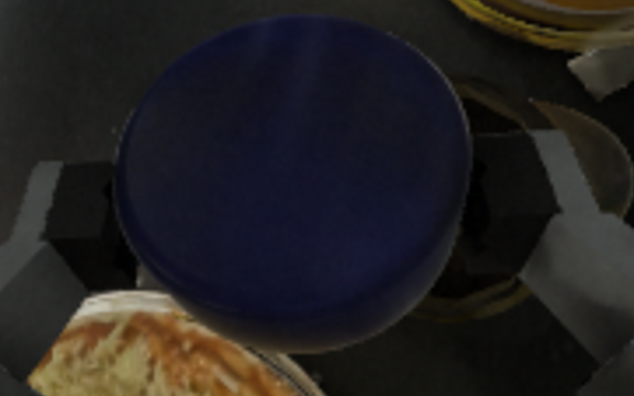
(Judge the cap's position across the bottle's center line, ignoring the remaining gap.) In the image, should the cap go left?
No
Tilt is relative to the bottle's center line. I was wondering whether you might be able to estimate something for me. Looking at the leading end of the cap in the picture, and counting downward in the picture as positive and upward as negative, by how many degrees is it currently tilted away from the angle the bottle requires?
+27°
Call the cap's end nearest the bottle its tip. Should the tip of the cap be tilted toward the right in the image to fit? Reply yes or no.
yes
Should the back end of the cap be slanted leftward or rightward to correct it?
It should be slanted leftward.
